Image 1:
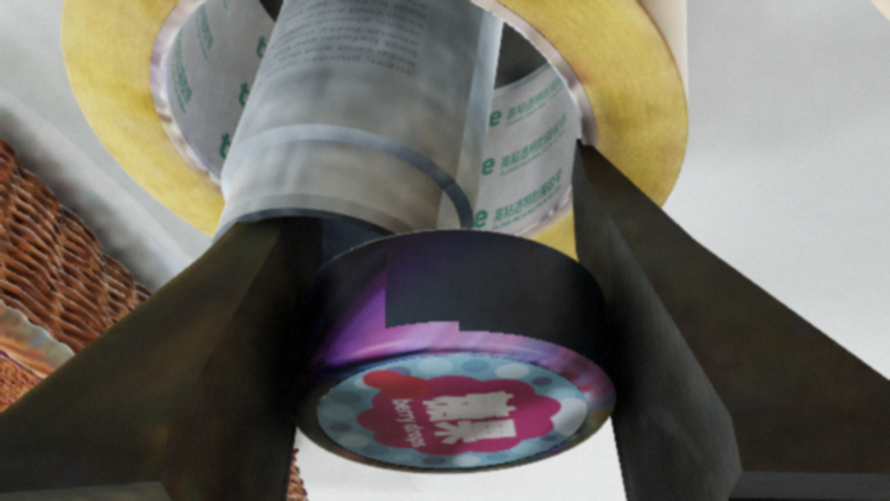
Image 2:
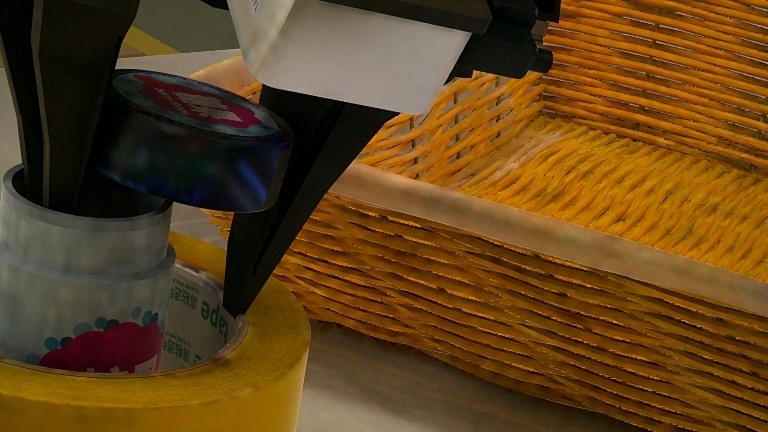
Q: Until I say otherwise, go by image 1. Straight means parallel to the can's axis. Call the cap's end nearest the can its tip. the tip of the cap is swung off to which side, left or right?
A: left

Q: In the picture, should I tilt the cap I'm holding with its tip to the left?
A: No

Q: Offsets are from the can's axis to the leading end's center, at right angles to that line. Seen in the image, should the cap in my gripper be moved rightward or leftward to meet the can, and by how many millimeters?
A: Leftward, 20.3 mm

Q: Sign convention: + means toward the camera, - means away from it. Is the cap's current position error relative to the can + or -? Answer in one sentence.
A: The error is +.

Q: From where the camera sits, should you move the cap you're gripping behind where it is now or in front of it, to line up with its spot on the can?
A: Behind

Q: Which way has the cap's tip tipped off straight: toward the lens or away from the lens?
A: Away from the lens, by 3°.
